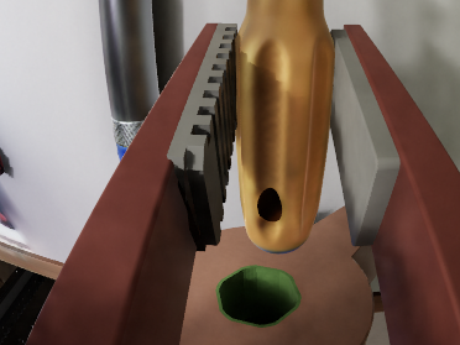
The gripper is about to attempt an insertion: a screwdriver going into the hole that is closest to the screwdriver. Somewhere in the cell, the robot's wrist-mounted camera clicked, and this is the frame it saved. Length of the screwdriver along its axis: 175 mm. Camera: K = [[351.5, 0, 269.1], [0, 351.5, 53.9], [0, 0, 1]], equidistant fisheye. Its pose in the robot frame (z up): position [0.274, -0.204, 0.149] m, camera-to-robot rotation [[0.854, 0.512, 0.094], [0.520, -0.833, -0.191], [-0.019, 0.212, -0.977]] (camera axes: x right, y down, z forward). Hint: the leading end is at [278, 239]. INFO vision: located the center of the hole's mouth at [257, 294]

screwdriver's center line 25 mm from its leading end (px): [280, 163]
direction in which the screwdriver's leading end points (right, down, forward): [-0.01, 0.97, 0.26]
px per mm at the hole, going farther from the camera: 2.6
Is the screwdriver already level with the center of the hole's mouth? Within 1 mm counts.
no
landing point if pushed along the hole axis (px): [277, 275]
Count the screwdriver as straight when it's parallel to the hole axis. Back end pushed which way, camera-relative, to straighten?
Away from the camera.
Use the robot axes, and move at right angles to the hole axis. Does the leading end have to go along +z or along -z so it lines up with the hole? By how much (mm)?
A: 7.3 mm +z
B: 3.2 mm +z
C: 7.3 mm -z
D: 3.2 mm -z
A
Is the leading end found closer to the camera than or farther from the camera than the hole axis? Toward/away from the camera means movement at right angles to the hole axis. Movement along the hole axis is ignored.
farther
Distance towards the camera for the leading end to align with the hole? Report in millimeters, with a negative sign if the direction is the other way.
7.2
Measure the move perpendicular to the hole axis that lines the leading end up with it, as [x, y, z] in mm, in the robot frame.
[-4.6, -2.8, 7.3]
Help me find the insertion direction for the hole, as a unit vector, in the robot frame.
[0.52, -0.85, 0.00]
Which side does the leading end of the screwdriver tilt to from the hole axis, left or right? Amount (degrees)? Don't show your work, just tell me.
1° left
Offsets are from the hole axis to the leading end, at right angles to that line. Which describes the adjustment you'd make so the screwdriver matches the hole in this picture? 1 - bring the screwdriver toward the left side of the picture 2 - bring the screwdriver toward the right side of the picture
1
